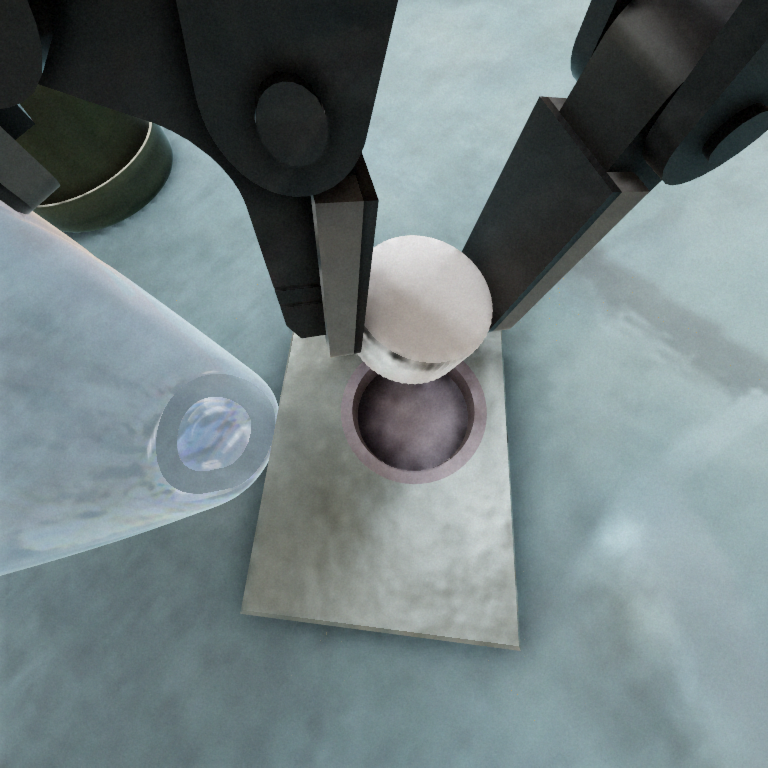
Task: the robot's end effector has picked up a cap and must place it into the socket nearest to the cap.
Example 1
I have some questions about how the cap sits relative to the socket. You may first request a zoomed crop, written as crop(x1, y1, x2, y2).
crop(290, 180, 650, 540)
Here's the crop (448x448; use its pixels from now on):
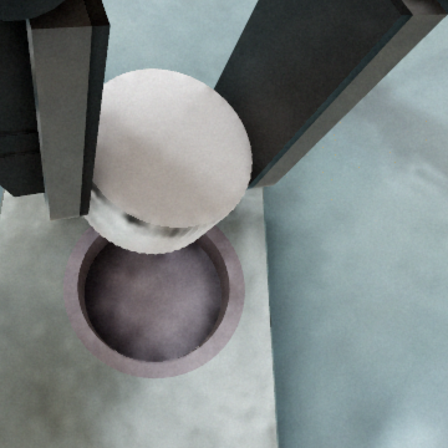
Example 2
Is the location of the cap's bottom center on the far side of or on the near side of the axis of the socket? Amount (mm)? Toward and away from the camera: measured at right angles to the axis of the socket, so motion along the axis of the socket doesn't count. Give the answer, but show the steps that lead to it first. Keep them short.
Bottom at x=146, y=184, socket at x=152, y=282
Gap along the axis ≈ 15.3 mm
Pushed straight in, it lands at x=146, y=213
Its miss has a component of 69.1 px to the far side
Scale that way ≈ 3.82 px/mm
Offset = 69.1 / 3.82 = 18.1 mm
Final answer: 18.1 mm to the far side
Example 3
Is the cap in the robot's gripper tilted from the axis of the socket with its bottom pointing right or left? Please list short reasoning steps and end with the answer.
Bottom at x=146, y=184
10 mm back along its center line: x=159, y=160
If it were straight, that would be at x=145, y=158
The difference has a component of 13.6 px right
At about 5.36 px/mm, that's 13.6 / 5.36 = 2.5 mm
Its top leans asin(2.5 / 10) = 14° that way, so its bottom points left
Final answer: left
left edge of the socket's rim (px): x=77, y=281
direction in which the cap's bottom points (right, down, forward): [-0.17, 0.27, 0.95]
